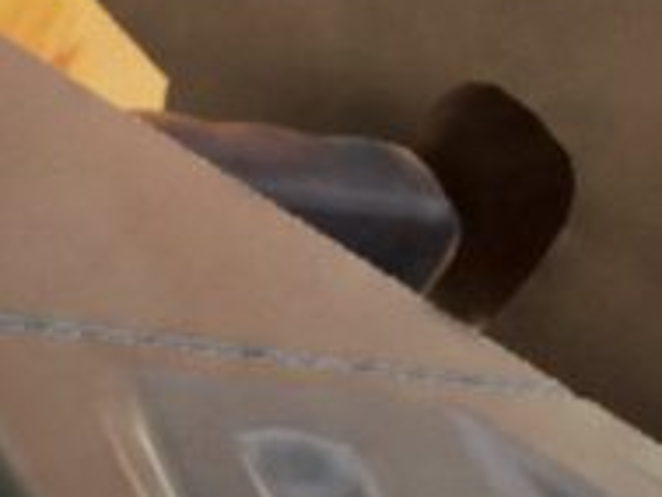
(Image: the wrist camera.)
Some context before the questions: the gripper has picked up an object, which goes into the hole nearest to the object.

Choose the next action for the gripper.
Tilt the object's rear end 13° down in the image and 5° toward the camera, pivoting on its leading end. Shift the object 1.8 mm up in the image and 2.7 mm toward the camera. Then slide it straight in.
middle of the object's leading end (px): (410,258)
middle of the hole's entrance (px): (459,214)
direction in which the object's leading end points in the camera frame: [0.68, 0.18, 0.71]
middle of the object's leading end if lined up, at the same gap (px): (439,220)
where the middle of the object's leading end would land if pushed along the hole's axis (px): (431,252)
